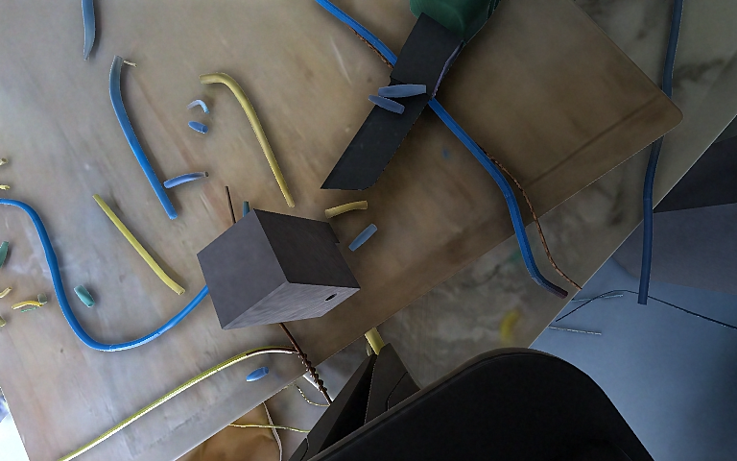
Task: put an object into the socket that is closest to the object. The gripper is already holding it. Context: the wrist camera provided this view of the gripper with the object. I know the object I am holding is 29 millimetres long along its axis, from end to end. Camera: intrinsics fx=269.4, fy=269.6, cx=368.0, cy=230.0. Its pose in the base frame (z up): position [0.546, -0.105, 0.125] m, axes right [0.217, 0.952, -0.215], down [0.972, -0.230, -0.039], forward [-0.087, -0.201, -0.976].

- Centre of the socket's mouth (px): [331, 296]
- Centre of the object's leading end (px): [369, 330]
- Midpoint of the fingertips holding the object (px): [386, 364]
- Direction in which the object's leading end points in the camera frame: [-0.51, -0.77, 0.38]
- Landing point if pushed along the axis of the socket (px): [347, 290]
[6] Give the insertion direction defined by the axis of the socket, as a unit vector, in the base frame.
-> [-0.90, -0.38, -0.22]
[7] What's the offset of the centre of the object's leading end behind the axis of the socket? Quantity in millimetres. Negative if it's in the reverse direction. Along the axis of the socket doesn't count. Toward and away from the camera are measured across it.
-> 3
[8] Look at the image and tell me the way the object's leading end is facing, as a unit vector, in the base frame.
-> [-0.89, -0.38, -0.23]
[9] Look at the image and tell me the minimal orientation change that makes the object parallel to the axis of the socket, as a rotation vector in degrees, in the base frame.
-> [0, 1, 0]
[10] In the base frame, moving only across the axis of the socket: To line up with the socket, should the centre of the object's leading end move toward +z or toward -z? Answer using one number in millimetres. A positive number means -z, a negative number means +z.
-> -5
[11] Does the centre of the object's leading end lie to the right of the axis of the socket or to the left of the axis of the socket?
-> Right
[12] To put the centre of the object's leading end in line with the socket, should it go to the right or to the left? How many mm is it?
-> 6 mm left
